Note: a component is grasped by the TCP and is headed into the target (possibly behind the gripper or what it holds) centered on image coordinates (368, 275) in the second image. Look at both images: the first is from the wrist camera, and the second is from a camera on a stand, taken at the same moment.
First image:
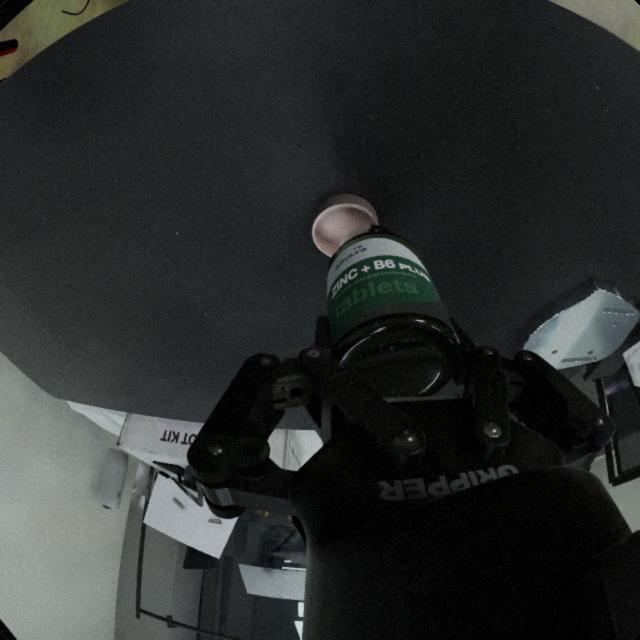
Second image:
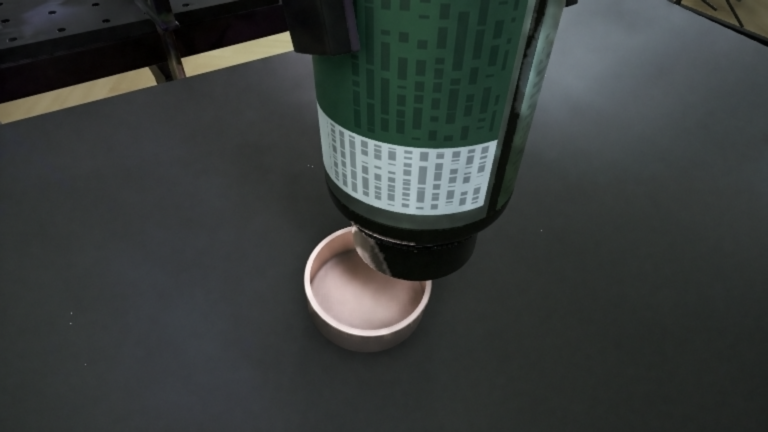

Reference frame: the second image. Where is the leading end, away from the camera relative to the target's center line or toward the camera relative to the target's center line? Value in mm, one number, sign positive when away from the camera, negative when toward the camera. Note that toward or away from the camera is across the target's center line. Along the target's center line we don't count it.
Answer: +8.8

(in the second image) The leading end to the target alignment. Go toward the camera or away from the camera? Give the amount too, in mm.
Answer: 8.8 mm toward

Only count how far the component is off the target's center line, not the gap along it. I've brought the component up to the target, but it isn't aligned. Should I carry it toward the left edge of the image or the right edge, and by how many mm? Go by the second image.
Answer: The left edge, 15.5 mm

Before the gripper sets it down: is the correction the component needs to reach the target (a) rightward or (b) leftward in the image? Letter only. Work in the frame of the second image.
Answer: b

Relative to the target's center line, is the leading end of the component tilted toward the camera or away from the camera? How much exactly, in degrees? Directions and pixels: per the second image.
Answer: 8° toward

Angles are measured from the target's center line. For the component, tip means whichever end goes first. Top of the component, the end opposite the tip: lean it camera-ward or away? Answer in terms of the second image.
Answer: Camera-ward

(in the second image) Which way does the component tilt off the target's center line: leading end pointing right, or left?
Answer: right

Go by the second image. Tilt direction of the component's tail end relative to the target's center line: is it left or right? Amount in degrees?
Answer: 5° left
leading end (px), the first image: (370, 254)
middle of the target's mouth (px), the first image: (345, 233)
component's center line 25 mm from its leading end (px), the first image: (374, 271)
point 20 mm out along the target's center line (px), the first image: (346, 248)
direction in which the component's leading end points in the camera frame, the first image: [0.02, -0.65, 0.76]
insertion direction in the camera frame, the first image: [0.04, -0.76, 0.65]
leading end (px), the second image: (413, 233)
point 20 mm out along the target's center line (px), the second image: (371, 247)
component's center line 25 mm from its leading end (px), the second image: (417, 183)
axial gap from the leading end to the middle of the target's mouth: 21.4 mm
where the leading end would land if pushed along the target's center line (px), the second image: (407, 263)
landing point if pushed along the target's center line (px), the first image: (367, 237)

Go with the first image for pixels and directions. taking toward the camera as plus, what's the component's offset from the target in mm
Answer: -5.8 mm

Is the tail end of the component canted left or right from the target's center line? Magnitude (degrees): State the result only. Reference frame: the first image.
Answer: 2° right

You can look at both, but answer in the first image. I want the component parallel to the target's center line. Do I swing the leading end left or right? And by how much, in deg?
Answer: 2° right

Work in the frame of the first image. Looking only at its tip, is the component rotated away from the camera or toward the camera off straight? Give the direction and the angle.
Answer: Away from the camera, 9°

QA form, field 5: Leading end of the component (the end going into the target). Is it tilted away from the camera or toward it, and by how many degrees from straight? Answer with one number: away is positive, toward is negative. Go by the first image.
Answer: 9°

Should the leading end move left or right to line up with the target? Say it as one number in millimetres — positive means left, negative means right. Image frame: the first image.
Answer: +16.8

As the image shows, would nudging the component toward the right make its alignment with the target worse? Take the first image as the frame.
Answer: Yes
